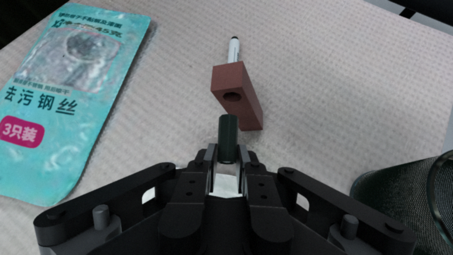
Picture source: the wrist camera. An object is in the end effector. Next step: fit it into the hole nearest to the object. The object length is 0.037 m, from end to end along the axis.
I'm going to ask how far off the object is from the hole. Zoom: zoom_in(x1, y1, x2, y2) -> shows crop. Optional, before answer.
zoom_in(160, 50, 300, 190)
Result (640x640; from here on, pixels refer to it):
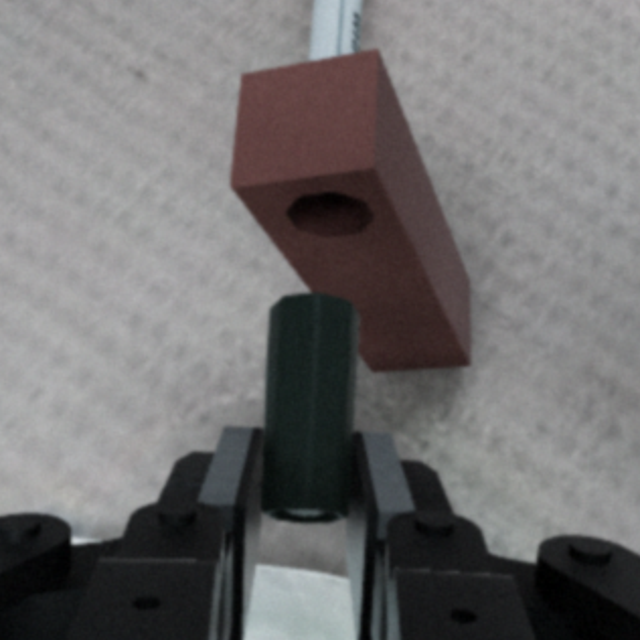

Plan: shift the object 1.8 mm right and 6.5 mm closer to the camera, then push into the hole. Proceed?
Not yet. That move goes the wrong way. Move the object 1.8 mm right and 6.5 mm farther from the camera. Then guide it straight in.
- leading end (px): (314, 310)
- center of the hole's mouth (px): (330, 215)
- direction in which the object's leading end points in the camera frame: [0.05, -0.93, 0.37]
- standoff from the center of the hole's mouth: 23.3 mm
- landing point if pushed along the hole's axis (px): (321, 197)
